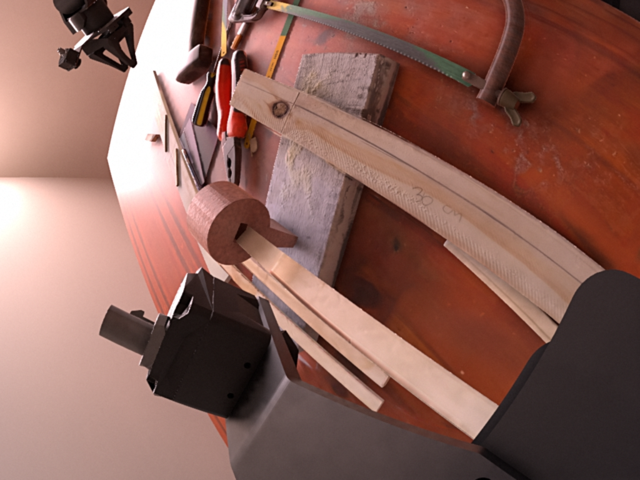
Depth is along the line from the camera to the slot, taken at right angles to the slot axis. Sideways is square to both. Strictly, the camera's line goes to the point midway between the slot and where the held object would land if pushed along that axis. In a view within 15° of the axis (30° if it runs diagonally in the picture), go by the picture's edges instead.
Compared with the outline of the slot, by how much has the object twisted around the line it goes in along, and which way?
Clockwise, 28°.

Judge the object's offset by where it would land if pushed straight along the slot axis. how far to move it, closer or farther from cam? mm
closer, 4 mm

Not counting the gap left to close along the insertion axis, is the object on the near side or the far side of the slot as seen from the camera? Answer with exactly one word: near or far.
far

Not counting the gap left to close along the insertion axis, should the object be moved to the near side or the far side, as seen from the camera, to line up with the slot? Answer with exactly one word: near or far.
near

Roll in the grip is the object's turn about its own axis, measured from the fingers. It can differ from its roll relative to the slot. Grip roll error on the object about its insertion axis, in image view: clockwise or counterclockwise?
clockwise

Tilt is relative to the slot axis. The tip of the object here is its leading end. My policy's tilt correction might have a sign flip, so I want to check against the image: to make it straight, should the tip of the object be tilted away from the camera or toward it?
The tip should be tilted toward the camera.

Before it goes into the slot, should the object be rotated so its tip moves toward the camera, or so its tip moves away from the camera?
It should be rotated so its tip moves toward the camera.
